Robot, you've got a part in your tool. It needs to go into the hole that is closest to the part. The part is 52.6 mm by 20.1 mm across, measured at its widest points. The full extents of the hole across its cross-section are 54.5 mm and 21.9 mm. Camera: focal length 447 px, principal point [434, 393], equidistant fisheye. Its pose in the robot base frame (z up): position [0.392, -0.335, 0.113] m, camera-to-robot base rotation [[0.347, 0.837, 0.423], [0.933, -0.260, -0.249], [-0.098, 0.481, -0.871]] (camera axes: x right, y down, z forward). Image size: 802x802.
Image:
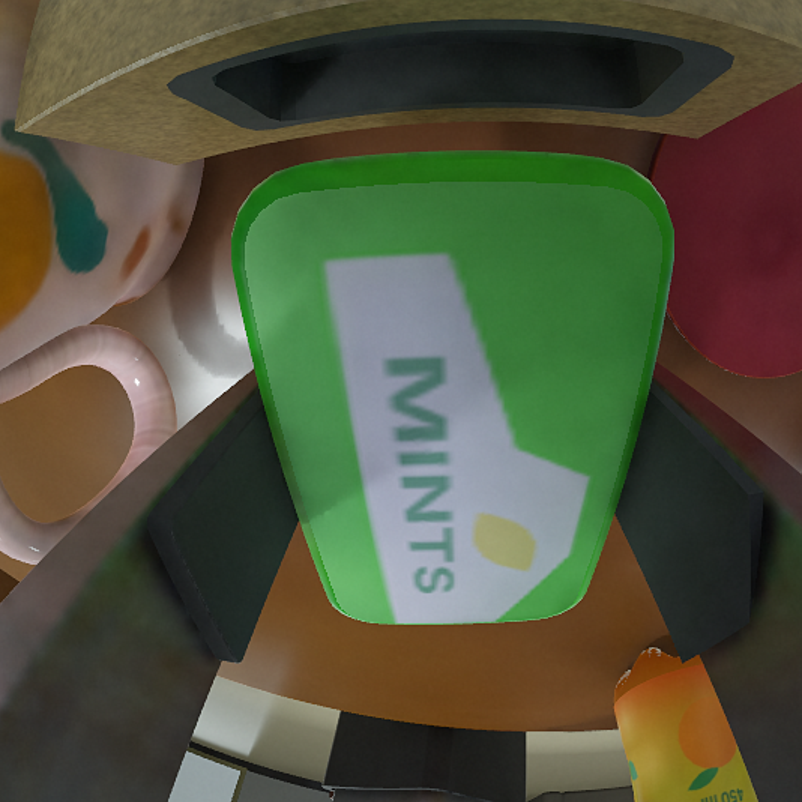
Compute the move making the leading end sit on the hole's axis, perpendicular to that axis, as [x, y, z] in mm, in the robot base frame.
[-0.1, -0.3, 0.1]
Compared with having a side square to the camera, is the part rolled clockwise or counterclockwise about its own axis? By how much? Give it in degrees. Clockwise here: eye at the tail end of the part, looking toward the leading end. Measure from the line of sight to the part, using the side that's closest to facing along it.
Clockwise, 1°
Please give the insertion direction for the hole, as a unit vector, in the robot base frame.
[-0.93, 0.30, -0.23]
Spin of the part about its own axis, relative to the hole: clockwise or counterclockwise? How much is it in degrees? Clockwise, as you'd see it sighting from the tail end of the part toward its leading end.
Clockwise, 5°
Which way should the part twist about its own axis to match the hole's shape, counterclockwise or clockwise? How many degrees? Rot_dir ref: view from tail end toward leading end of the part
Counterclockwise, 5°
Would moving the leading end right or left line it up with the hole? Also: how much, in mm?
0 mm
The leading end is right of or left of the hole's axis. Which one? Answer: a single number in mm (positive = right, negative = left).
0
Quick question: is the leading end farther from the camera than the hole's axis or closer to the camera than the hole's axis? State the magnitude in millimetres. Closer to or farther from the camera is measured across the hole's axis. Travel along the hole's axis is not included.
0 mm
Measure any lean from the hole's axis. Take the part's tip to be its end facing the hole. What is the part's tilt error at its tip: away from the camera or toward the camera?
The tip is off by 16° toward the camera.
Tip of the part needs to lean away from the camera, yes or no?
Yes
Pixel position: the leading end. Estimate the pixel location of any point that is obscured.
[451, 151]
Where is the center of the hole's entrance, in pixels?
[446, 73]
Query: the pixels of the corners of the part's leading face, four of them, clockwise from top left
[250, 172], [300, 162], [596, 155], [652, 164]
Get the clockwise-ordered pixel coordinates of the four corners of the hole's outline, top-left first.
[200, 77], [695, 51], [634, 111], [278, 123]
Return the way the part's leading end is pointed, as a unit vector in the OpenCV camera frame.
[-0.04, -0.85, -0.52]
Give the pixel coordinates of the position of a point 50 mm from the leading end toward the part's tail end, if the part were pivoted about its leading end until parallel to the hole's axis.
[456, 530]
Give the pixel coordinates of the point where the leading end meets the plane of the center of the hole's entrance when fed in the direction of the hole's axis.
[448, 73]
